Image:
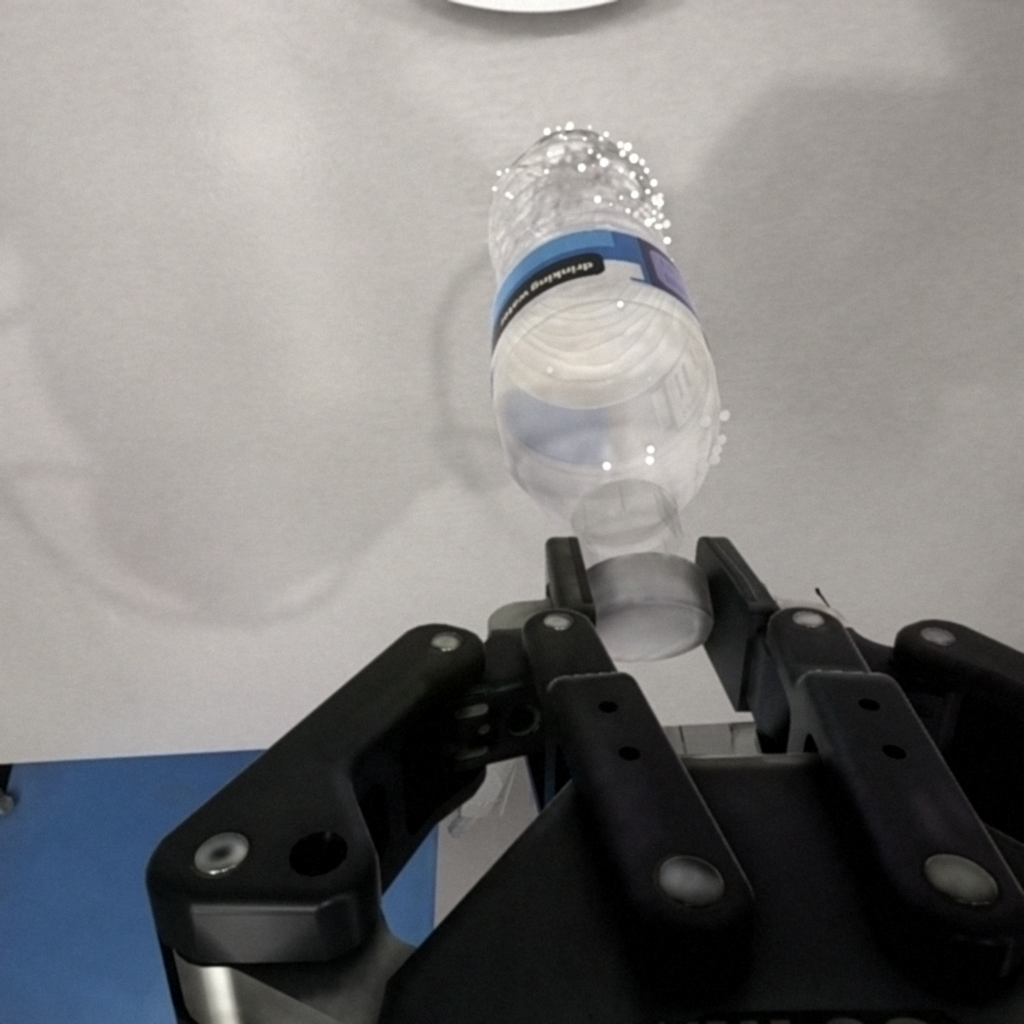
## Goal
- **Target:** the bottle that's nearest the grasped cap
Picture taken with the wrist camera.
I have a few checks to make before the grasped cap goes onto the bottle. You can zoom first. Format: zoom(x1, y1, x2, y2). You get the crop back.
zoom(550, 490, 750, 690)
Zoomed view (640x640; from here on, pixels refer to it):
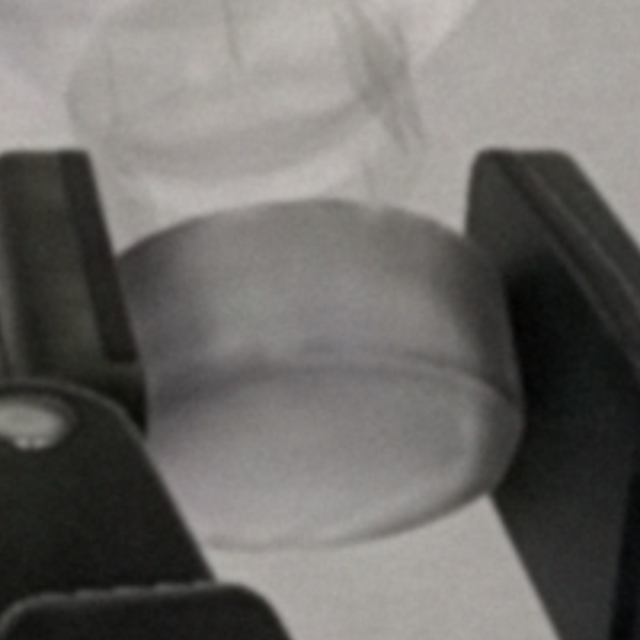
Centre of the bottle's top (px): [253, 183]
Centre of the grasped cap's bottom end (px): [281, 307]
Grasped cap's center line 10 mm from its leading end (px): [298, 438]
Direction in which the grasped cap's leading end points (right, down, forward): [-0.02, -0.81, 0.58]
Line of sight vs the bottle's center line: 47°
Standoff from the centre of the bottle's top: 7.8 mm
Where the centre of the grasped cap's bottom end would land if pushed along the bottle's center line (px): [267, 224]
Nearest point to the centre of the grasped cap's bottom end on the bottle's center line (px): [268, 266]

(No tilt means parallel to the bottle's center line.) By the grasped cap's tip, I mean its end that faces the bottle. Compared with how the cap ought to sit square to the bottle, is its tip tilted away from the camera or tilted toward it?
Toward it

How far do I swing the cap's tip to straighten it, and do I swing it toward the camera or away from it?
11°, away from the camera

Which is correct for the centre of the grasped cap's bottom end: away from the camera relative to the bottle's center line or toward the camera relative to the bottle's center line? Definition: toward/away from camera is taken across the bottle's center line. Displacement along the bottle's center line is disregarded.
Away

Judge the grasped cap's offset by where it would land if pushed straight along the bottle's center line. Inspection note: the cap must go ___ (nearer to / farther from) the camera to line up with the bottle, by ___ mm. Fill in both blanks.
Nearer to, 4.5 mm

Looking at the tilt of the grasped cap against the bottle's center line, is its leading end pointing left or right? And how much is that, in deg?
Right, 2°

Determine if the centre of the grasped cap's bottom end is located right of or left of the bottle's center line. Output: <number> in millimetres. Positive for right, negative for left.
0.4
